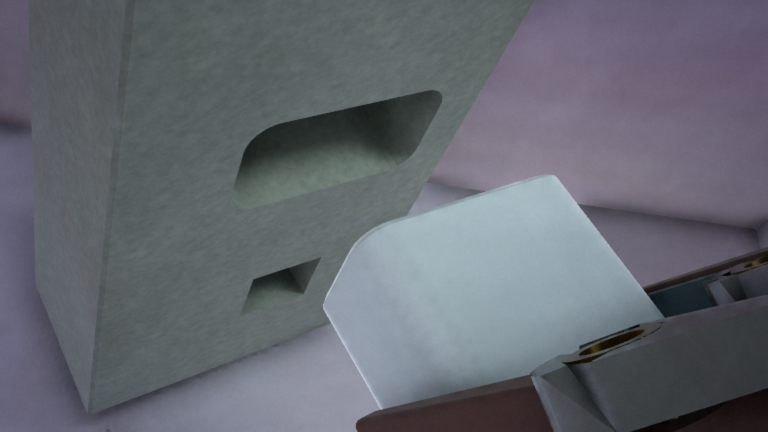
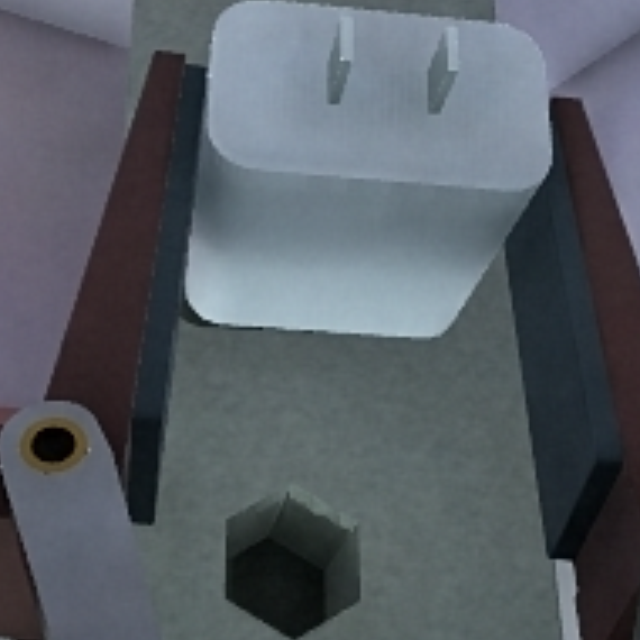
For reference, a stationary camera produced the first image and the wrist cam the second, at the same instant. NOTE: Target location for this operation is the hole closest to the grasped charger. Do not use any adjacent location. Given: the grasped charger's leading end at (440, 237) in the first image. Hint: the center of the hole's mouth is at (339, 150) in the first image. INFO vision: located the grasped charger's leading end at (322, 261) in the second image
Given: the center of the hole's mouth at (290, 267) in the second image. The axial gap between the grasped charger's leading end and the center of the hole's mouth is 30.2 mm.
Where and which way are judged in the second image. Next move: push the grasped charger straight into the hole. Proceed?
No. Move the grasped charger 4.9 mm left and 12.7 mm away from the camera. Then guide it straight in.

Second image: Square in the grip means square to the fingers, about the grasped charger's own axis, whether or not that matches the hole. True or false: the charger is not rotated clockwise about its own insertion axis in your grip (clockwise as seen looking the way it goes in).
True
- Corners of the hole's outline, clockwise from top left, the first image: (250, 130), (451, 85), (407, 165), (225, 215)
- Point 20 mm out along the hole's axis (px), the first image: (389, 231)
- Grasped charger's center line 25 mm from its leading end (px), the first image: (525, 364)
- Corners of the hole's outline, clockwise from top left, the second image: (175, 199), (402, 213), (409, 336), (170, 325)
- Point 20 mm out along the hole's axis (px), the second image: (306, 216)
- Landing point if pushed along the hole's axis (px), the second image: (296, 334)
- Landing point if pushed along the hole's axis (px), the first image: (354, 104)
